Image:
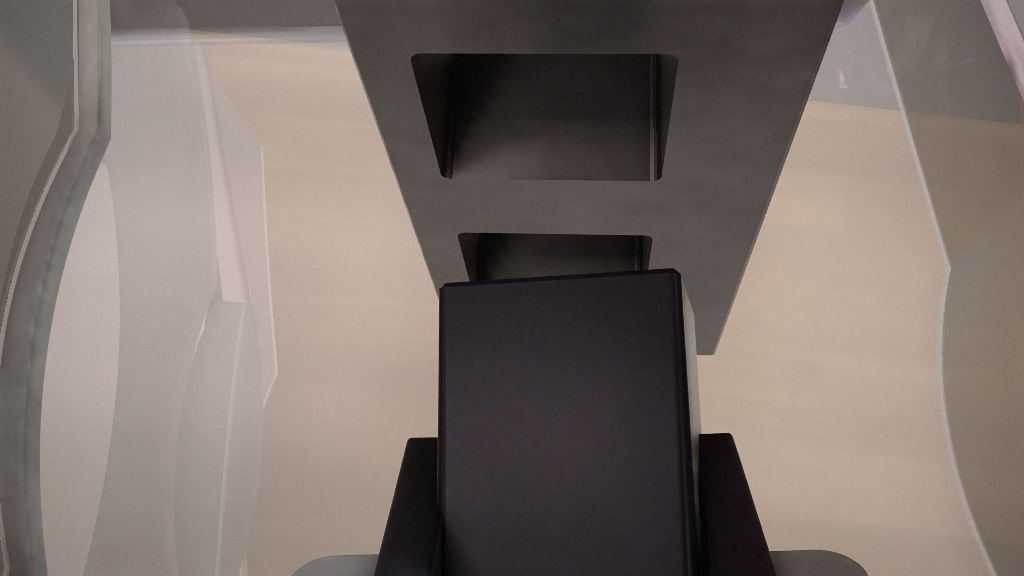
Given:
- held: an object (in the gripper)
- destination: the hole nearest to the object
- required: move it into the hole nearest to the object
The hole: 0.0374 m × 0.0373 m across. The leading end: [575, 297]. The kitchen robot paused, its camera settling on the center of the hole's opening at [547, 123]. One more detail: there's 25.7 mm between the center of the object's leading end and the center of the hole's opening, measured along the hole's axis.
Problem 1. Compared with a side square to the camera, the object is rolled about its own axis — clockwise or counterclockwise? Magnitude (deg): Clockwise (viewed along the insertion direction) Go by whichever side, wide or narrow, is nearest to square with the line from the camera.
Counterclockwise, 9°

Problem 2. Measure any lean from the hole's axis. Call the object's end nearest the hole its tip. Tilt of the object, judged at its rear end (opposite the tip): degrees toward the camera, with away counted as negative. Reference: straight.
-10°

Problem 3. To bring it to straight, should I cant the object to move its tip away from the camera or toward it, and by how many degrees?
Tip away from the camera, 10°

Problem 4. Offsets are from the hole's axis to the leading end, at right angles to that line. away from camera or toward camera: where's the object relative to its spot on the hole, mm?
away from camera, 7.7 mm

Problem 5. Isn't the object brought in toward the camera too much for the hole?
No

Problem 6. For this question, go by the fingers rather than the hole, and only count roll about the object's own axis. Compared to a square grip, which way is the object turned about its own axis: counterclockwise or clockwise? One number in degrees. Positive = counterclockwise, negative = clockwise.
10

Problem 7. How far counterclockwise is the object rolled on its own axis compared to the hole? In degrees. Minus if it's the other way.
9
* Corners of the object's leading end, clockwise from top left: [436, 281], [680, 265], [694, 311], [493, 323]
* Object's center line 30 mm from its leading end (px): [581, 499]
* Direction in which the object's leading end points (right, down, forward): [-0.02, -0.98, 0.21]
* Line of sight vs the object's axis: 78°
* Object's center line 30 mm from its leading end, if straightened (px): [570, 495]
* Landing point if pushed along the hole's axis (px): [579, 148]
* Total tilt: 10°
